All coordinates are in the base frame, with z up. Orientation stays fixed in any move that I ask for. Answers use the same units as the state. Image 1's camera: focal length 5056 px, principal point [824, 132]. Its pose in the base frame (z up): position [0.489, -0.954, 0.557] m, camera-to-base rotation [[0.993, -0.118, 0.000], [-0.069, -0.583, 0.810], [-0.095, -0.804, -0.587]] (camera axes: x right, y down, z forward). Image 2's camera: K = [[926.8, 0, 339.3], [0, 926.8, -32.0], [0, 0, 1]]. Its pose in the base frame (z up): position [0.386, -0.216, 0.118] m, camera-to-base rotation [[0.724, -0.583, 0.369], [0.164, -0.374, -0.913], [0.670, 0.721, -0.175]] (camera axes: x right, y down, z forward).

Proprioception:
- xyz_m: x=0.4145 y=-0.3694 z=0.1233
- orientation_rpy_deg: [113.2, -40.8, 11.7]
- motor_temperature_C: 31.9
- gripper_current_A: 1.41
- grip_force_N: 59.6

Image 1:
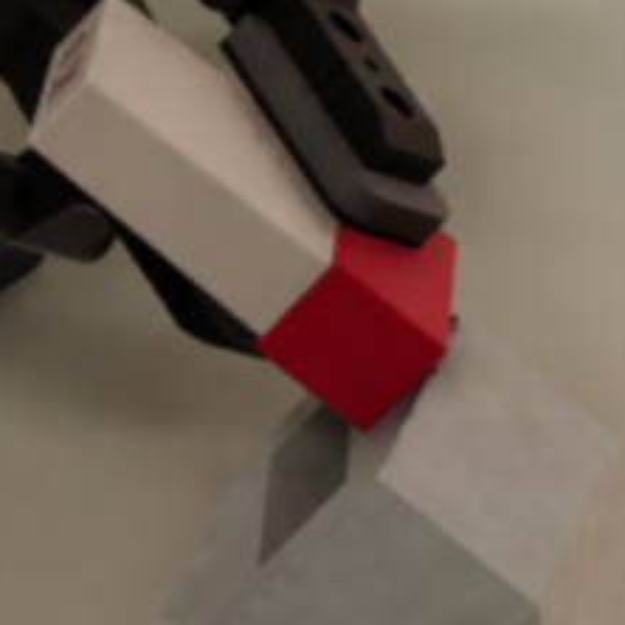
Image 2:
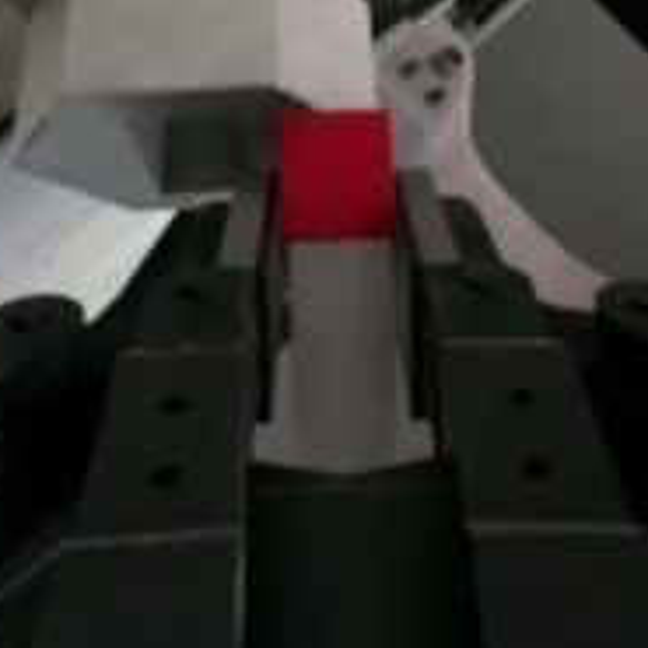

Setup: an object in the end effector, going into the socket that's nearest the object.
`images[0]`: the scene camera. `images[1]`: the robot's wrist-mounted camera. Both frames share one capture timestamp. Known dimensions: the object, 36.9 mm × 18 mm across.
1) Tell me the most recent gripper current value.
1.41 A
